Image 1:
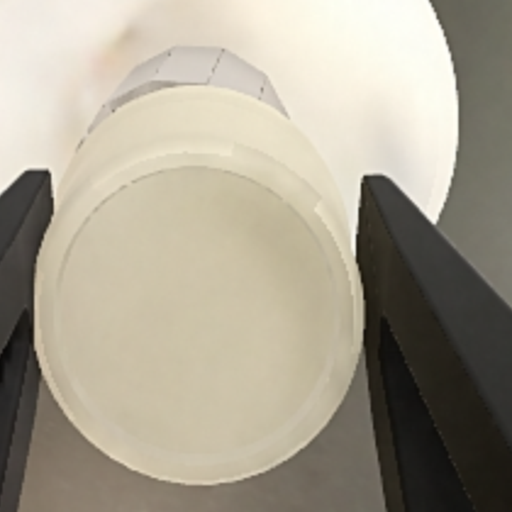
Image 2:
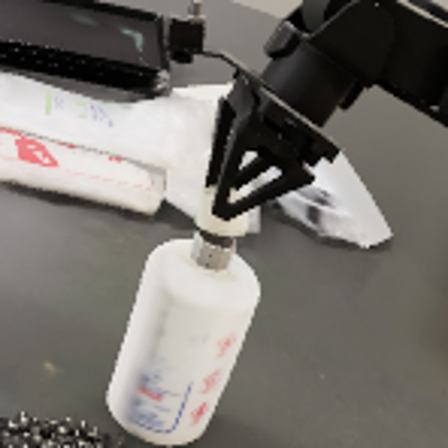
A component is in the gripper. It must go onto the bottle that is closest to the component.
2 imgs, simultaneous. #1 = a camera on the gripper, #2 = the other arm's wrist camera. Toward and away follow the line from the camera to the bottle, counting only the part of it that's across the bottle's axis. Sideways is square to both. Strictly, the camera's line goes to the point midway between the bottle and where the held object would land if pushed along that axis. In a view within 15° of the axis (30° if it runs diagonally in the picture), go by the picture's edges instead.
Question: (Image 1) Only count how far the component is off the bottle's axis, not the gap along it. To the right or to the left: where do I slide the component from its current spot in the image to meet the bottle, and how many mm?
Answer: To the left, 5.3 mm
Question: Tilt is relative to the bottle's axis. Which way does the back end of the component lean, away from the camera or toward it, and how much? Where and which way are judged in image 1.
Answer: Toward the camera, 9 degrees.
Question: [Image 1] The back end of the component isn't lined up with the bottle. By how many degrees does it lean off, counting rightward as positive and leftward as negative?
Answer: +5°
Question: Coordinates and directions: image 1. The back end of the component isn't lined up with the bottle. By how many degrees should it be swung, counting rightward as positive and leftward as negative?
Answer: -5°
